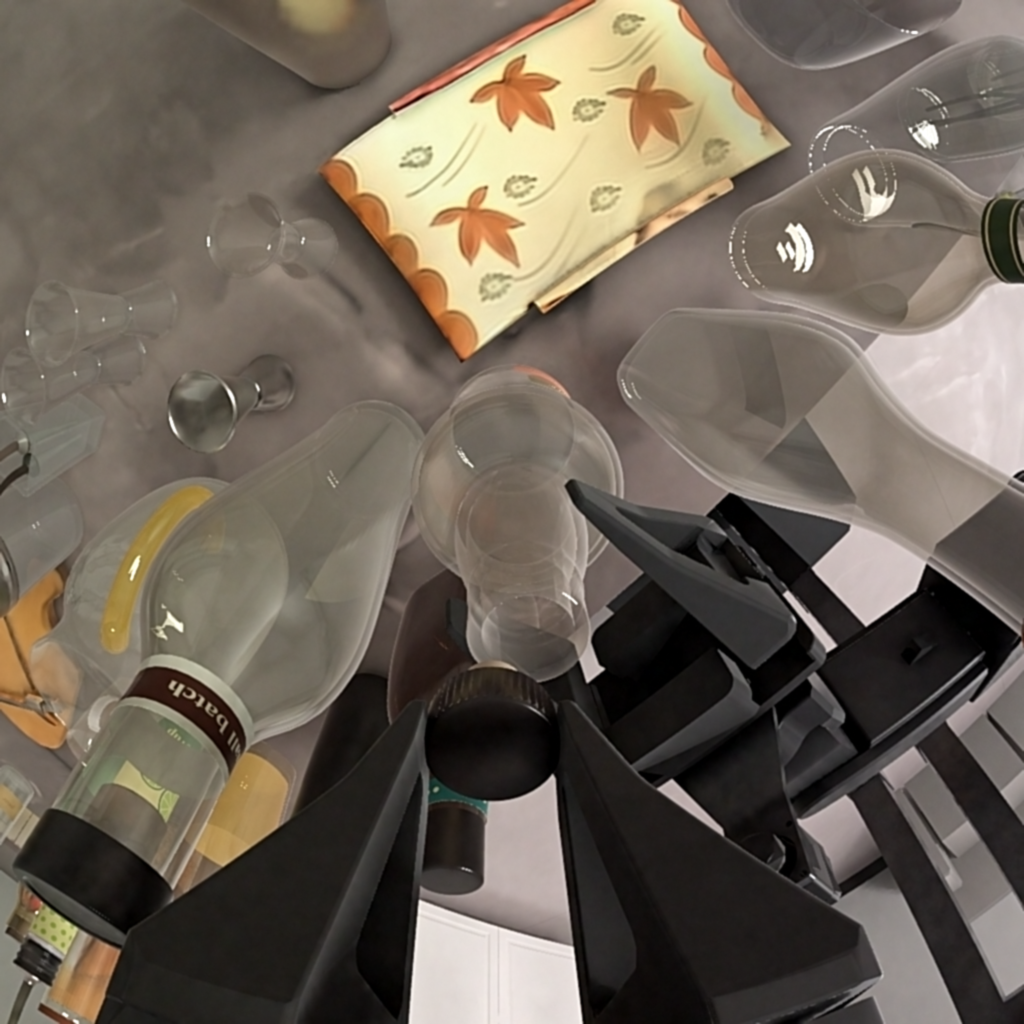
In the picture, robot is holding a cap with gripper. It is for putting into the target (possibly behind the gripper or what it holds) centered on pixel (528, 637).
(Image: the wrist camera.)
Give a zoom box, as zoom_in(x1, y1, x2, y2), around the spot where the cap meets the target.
zoom_in(320, 510, 620, 810)
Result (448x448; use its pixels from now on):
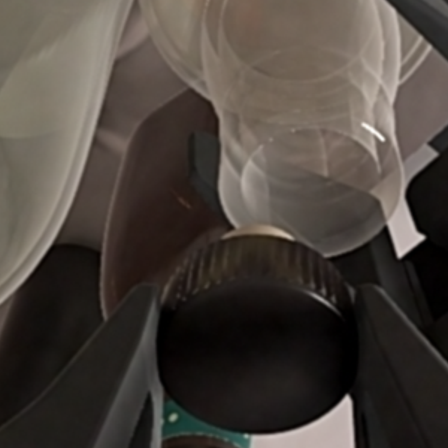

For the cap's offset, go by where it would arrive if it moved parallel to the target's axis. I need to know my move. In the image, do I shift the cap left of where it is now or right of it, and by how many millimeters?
Right of it, 9 mm

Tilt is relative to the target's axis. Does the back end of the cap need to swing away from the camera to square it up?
Yes

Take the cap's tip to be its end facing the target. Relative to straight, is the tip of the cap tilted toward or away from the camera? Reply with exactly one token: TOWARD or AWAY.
AWAY

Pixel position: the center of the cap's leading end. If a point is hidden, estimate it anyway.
(257, 262)

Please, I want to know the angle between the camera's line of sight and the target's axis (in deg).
36°

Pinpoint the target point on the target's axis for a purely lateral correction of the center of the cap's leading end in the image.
(313, 208)

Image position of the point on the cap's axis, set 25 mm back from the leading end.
(257, 354)

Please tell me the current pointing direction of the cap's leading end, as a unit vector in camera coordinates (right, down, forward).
[-0.03, -0.20, 0.98]

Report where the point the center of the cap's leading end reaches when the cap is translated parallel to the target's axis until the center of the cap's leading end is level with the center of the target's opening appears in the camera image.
(257, 244)

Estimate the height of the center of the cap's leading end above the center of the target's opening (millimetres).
5 mm

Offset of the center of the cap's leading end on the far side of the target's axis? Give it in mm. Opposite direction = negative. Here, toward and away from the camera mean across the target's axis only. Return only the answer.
+11

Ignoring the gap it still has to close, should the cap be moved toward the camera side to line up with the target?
Yes

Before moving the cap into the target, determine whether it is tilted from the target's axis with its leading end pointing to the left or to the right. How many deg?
Left, 1°

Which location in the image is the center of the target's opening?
(311, 190)
